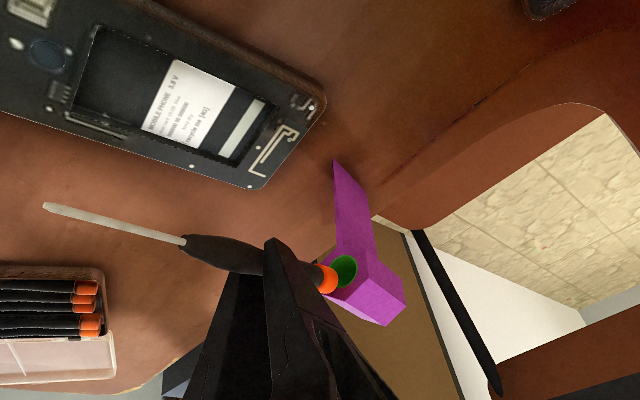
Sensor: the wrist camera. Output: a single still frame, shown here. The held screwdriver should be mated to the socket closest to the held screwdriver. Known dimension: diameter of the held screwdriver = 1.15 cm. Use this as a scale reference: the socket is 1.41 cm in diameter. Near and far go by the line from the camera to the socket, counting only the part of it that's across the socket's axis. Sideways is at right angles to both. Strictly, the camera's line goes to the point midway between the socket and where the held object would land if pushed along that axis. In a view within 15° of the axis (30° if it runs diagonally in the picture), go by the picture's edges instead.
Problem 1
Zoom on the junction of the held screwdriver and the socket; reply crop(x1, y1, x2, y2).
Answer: crop(300, 220, 410, 330)
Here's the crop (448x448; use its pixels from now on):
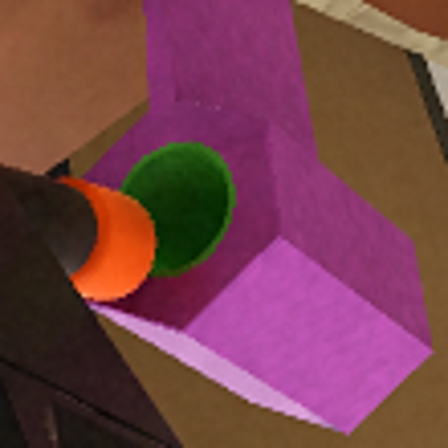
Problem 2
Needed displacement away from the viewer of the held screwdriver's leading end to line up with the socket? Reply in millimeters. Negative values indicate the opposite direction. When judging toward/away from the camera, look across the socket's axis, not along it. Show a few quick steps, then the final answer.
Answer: Leading end at (112, 246), socket at (171, 208)
Gap along the axis ≈ 3.4 mm
Pushed straight in, it lands at (129, 257)
Its miss has a component of 9.0 px away from the viewer
Scale that way ≈ 7.27 px/mm
Offset = 9.0 / 7.27 = 1.2 mm
=> -1.2
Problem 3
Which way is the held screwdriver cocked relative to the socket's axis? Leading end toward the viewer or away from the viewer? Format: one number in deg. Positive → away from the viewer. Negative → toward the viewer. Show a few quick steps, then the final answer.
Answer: Leading end at (112, 246)
10 mm back along its center line: (67, 234)
If it were straight, that would be at (61, 213)
The difference has a component of 14.7 px toward the viewer
At about 7.38 px/mm, that's 14.7 / 7.38 = 2.0 mm
Its rear end leans asin(2.0 / 10) = 12° that way, so its leading end points away from the viewer
=> +12
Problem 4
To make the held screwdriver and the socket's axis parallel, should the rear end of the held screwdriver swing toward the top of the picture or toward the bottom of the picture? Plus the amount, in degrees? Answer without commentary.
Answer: up, 8 degrees
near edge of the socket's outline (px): (216, 237)
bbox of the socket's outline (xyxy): [116, 147, 229, 271]
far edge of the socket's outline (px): (129, 180)
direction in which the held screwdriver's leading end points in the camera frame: [0.48, 0.28, 0.83]
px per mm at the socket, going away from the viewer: 7.3
